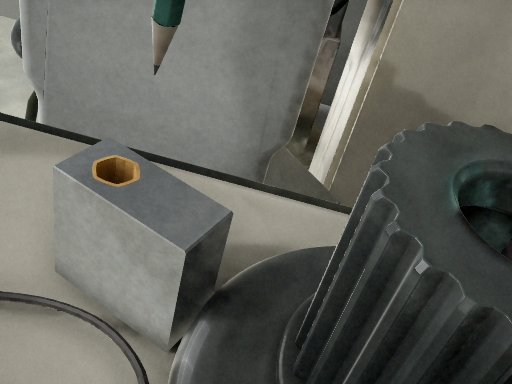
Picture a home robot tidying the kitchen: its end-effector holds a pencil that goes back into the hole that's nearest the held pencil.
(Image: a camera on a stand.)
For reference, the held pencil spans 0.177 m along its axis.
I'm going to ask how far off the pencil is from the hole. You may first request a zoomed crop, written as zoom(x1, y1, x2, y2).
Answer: zoom(30, 0, 290, 260)
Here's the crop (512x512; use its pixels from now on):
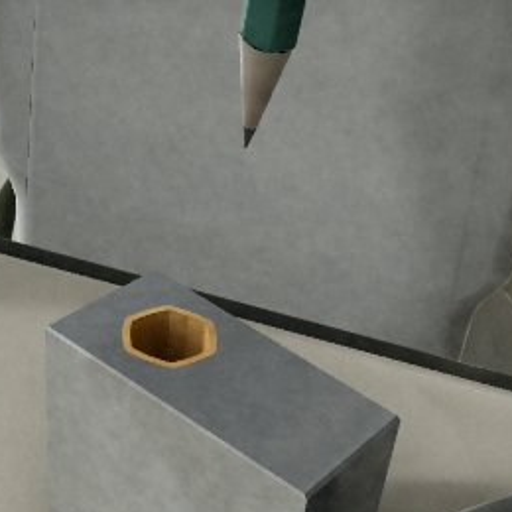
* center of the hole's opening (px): (169, 335)
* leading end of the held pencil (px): (245, 147)
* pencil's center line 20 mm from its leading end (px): (270, 22)
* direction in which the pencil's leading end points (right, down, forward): [-0.29, 0.61, 0.74]
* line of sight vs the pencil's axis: 50 degrees
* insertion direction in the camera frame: [-0.21, 0.75, 0.62]
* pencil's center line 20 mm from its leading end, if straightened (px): (261, 5)
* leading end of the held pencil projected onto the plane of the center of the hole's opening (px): (224, 331)
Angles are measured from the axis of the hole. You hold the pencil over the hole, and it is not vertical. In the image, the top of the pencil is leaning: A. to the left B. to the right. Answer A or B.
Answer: B
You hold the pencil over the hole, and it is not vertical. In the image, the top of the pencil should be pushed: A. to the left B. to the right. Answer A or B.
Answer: A
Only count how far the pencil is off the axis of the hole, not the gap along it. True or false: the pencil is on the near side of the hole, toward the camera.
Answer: False
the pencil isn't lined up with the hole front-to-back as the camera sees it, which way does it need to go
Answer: forward, toward the camera
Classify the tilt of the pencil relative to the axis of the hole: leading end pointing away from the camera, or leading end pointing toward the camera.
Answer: away
